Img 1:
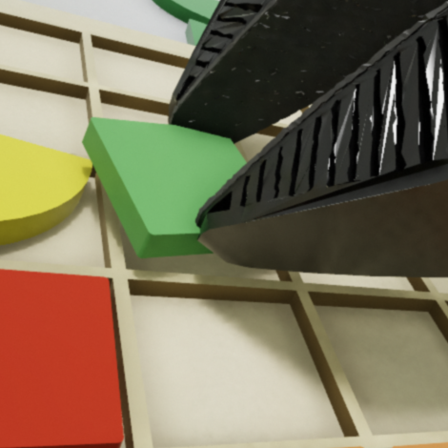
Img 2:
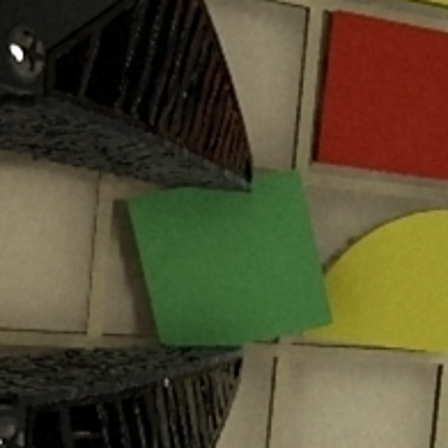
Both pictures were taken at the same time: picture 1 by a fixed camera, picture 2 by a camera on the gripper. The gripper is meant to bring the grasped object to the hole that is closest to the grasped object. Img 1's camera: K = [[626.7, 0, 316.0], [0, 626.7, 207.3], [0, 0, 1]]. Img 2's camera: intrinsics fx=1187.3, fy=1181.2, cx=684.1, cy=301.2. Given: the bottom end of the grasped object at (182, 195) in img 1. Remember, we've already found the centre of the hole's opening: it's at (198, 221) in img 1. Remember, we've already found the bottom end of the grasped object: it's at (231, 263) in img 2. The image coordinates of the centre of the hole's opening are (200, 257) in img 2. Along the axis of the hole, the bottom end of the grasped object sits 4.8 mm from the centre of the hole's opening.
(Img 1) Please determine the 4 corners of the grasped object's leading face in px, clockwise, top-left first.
(80, 139), (214, 149), (278, 248), (138, 258)
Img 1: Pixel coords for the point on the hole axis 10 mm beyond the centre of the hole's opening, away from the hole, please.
(215, 174)
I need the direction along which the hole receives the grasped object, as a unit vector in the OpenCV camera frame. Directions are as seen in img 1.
[-0.38, 0.79, 0.48]
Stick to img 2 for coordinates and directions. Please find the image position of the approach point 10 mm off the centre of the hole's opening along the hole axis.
(209, 262)
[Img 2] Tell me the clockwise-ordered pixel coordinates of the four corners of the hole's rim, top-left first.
(115, 162), (295, 183), (279, 345), (99, 336)
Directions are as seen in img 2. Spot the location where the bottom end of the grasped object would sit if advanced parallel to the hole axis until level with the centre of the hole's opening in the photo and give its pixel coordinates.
(227, 260)
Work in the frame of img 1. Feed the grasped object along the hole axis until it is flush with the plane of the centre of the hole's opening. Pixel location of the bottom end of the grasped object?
(174, 218)
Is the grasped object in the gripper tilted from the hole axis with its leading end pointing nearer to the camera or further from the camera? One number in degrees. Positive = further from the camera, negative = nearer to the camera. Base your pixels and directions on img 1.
3.4
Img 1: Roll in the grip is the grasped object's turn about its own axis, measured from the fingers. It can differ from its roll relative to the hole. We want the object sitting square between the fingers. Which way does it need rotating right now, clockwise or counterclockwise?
It needs rotating clockwise, by 15.0°.
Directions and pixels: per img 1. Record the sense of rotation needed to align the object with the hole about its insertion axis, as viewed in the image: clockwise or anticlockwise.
clockwise
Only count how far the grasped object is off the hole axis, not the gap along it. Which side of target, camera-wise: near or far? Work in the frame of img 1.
Near.
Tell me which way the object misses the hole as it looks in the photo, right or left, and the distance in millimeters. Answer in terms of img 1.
Left, 4.0 millimeters
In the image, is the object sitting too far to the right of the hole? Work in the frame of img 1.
No
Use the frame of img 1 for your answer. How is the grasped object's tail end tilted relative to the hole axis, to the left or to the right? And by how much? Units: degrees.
6.9° right
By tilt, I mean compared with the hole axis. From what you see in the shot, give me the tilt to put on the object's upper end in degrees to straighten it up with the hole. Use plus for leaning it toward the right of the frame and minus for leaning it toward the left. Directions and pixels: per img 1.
-6.9°
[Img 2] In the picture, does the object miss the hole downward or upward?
It misses downward in the picture.
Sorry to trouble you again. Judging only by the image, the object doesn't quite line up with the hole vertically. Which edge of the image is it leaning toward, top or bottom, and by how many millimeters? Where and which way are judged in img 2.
Bottom, 0.8 mm
